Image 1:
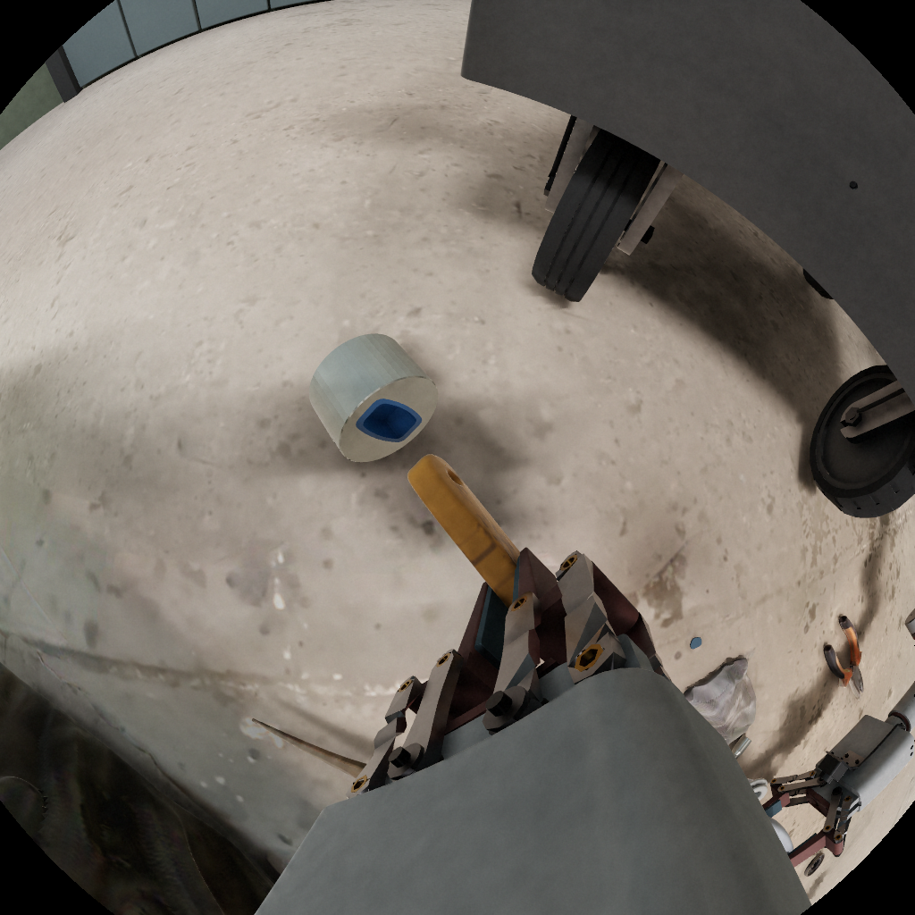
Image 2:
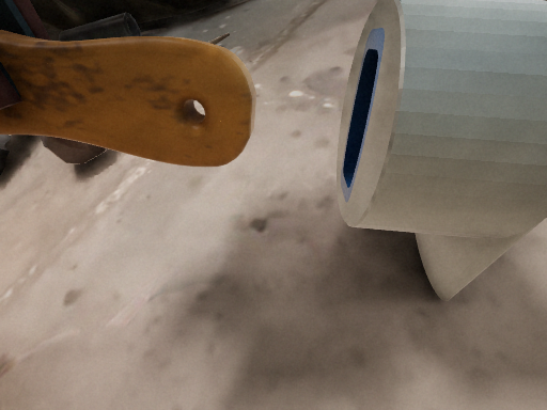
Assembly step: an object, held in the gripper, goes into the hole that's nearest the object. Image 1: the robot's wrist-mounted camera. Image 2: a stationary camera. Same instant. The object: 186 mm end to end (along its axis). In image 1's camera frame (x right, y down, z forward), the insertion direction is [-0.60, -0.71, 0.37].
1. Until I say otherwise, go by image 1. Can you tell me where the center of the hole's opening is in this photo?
[391, 422]

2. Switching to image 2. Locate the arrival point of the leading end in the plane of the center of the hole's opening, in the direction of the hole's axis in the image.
[357, 122]

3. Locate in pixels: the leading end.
[253, 114]

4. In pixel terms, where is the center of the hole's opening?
[357, 123]

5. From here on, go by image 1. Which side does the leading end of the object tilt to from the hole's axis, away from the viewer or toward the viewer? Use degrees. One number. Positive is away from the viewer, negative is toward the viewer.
3

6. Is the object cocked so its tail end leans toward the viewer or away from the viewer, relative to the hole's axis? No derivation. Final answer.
toward

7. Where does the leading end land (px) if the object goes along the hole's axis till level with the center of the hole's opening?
[391, 422]

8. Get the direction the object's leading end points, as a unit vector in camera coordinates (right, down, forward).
[-0.58, -0.70, 0.42]

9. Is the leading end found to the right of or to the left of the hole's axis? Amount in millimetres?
0 mm

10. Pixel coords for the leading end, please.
[424, 464]

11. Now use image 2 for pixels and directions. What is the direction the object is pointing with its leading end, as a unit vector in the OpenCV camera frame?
[0.99, 0.12, -0.01]

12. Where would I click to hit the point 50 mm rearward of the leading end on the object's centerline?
[94, 95]

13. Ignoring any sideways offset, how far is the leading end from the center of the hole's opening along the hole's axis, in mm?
32 mm

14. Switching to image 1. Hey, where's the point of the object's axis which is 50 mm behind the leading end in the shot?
[483, 540]

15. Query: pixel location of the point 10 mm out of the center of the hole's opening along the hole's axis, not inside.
[401, 435]
